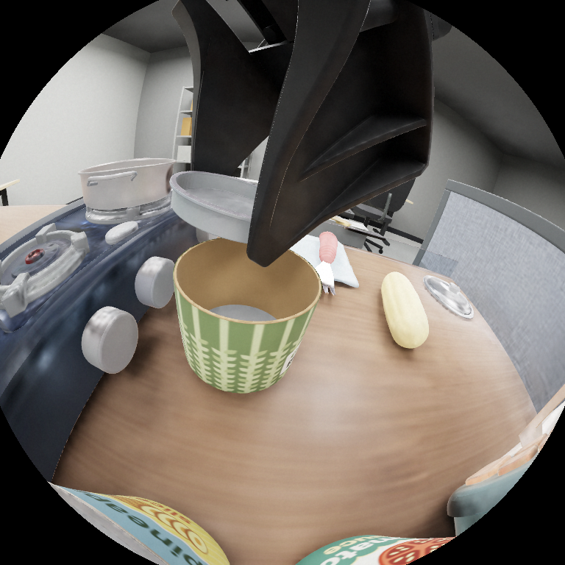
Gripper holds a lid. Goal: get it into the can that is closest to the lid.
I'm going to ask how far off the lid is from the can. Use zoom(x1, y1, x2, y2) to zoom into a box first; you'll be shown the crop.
zoom(110, 120, 390, 400)
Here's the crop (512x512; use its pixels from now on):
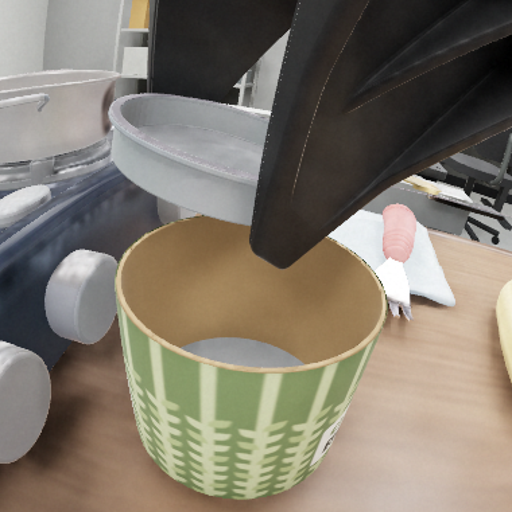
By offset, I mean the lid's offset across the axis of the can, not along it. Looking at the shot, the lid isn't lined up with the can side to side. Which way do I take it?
Right
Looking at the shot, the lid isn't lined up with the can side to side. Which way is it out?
Left
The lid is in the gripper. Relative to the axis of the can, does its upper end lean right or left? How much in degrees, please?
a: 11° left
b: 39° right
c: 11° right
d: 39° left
c
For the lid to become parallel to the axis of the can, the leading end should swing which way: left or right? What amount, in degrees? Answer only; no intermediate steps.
right, 11°
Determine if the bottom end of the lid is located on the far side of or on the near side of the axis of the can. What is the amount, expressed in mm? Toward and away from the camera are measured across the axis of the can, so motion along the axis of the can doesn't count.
far side, 21.8 mm
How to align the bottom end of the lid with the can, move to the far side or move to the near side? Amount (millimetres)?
near side, 21.8 mm
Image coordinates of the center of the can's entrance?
(254, 271)
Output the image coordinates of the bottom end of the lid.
(223, 169)
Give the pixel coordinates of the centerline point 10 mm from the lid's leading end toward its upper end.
(236, 134)
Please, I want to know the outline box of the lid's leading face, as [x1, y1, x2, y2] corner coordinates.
[110, 130, 328, 230]
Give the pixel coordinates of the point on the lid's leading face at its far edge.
(232, 141)
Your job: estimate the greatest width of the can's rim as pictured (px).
260 px
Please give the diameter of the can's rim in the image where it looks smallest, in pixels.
149 px
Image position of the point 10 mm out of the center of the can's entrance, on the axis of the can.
(260, 232)
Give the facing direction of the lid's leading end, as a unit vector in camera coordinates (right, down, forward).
[-0.39, 0.76, 0.52]
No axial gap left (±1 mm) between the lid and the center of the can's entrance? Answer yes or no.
no
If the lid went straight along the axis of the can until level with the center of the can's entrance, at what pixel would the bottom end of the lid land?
(217, 225)
